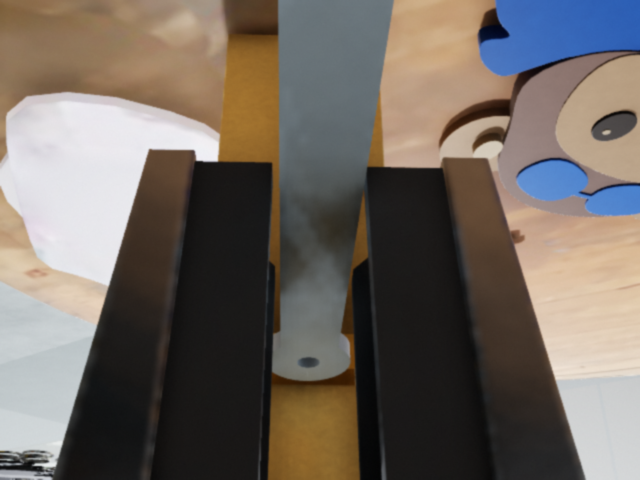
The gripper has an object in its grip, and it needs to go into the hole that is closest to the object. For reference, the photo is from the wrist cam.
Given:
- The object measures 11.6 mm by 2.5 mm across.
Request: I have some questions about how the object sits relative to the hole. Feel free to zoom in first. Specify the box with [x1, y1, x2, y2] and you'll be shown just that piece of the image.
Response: [140, 150, 460, 470]
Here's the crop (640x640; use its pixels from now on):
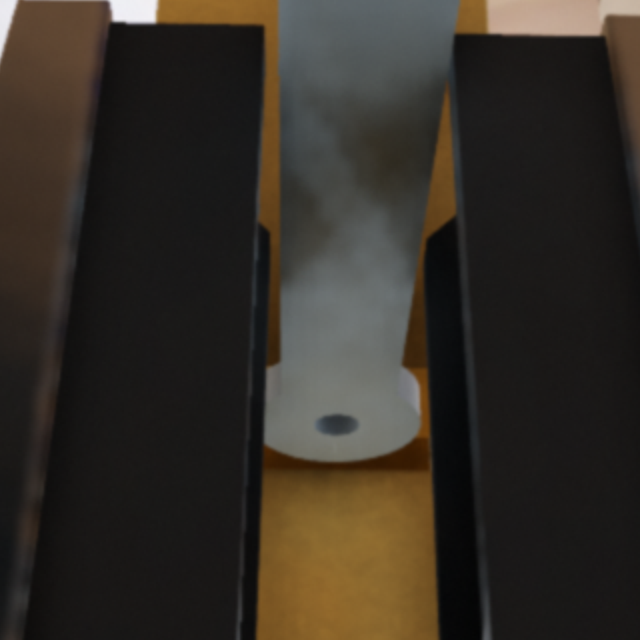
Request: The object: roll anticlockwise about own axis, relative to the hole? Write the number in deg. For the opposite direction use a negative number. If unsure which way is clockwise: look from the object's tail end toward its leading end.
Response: 1
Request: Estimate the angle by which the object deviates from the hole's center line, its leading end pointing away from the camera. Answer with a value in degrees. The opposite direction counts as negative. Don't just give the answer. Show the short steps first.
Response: If it were straight, the object would be seen about 18° from end-on
It's seen about 26° from end-on
Its tail end leans 26 - 18 = 8° further from the camera, so its leading end points nearer to the camera
=> -8
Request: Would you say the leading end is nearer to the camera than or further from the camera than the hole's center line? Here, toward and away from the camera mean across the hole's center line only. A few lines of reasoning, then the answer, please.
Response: Leading end at x=333, y=446, hole at x=334, y=417
Gap along the axis ≈ 2.3 mm
Pushed straight in, it lands at x=333, y=455
Its miss has a component of 37.9 px nearer to the camera
Scale that way ≈ 12.99 px/mm
Offset = 37.9 / 12.99 = 2.9 mm
=> nearer
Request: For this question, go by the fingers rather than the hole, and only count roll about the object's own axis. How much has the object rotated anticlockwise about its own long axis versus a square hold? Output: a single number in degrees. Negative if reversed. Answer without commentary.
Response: 0
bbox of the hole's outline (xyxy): [217, 365, 449, 471]
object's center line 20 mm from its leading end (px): x=344, y=300
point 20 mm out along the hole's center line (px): x=341, y=312
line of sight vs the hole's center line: 19°
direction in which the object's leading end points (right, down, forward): [-0.05, 0.60, 0.80]
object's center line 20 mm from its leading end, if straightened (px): x=340, y=343
